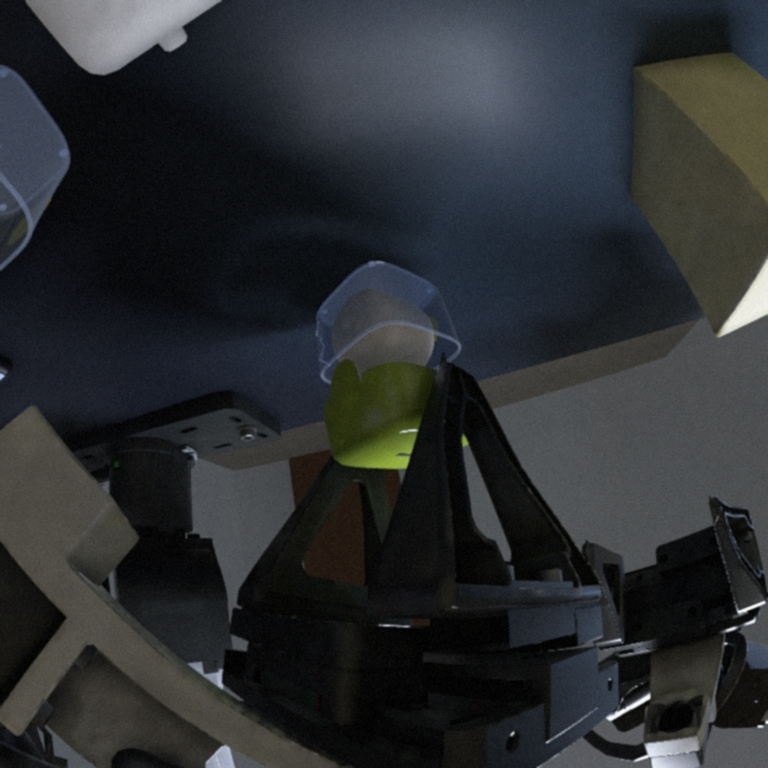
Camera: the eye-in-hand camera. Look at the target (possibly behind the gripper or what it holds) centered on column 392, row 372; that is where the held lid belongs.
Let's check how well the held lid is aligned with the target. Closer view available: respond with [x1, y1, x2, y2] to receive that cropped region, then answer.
[300, 310, 470, 480]
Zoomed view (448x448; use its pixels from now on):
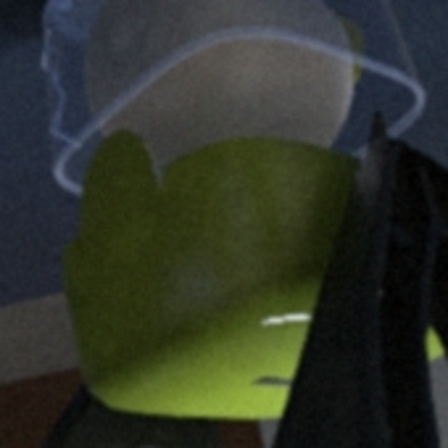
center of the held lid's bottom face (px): [243, 170]
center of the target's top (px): [242, 165]
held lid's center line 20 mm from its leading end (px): [269, 304]
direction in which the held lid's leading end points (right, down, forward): [-0.16, -0.88, 0.44]
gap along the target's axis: 2.8 mm
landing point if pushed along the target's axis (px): [239, 153]

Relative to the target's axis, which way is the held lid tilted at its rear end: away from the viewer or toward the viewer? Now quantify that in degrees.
toward, 2 degrees

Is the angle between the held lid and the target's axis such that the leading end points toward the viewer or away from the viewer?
away

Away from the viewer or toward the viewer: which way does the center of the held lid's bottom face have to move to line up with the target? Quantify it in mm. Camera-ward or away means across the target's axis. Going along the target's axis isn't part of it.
away, 3.8 mm

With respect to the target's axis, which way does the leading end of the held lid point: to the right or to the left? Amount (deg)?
right, 2 degrees

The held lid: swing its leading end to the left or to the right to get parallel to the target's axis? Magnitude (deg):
left, 2 degrees
